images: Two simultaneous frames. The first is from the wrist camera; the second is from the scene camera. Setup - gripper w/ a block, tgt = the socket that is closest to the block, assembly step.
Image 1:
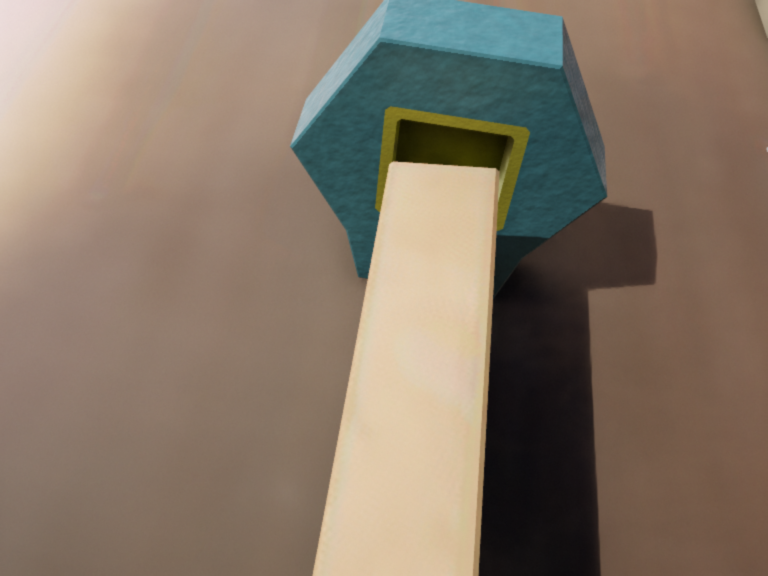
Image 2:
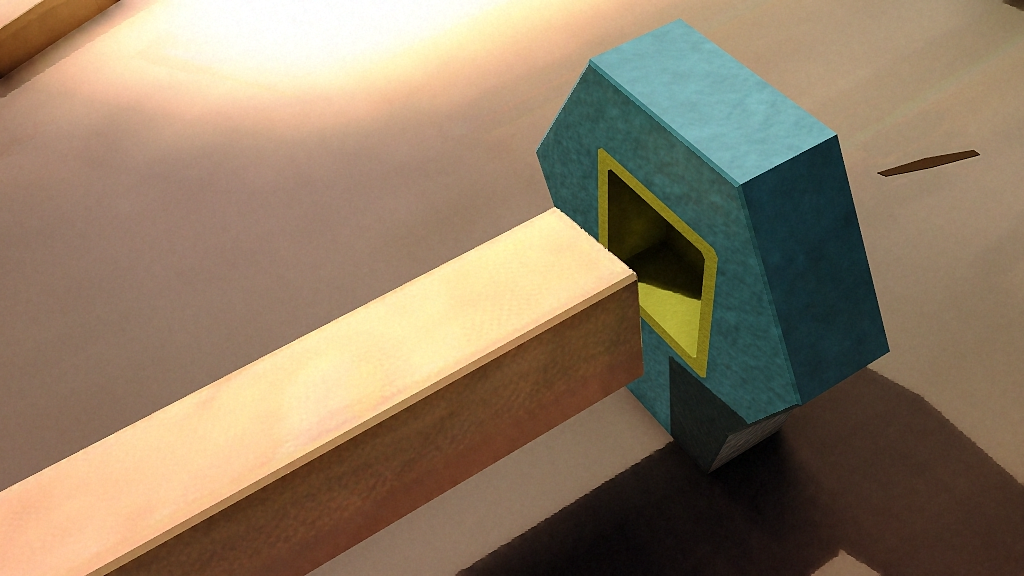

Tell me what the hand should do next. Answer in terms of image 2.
Roll the block 6° clockwise, as seen from its back end. Then guide it straight in.
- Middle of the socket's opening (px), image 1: (447, 172)
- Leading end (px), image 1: (442, 204)
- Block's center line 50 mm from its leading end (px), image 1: (428, 327)
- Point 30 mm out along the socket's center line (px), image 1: (438, 237)
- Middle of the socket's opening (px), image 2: (652, 264)
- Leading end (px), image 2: (600, 290)
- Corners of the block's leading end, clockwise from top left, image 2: (554, 203), (639, 273), (646, 376), (567, 304)
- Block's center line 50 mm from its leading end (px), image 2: (424, 387)
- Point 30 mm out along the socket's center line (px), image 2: (551, 317)
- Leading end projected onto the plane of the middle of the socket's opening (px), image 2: (651, 263)
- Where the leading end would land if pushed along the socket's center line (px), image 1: (446, 171)
